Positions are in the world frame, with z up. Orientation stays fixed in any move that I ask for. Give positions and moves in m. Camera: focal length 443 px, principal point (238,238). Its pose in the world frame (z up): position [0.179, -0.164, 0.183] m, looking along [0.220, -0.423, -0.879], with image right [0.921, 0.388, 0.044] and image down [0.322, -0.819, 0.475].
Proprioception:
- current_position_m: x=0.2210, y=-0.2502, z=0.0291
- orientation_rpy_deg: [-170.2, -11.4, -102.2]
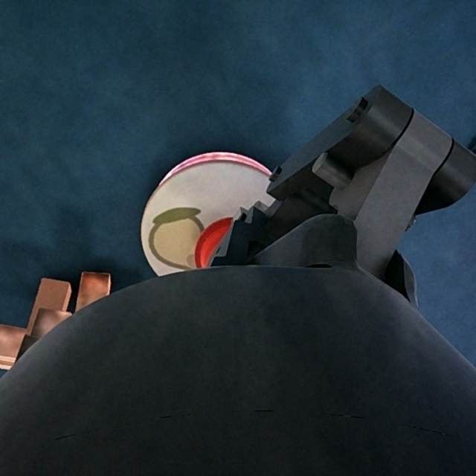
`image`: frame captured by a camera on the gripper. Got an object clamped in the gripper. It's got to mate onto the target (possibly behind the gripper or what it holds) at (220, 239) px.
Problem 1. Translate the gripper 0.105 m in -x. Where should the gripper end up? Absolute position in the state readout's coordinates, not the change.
x=0.1160, y=-0.2502, z=0.0291
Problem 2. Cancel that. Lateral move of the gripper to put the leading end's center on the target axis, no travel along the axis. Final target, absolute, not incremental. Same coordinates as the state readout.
x=0.2151, y=-0.2489, z=0.0291
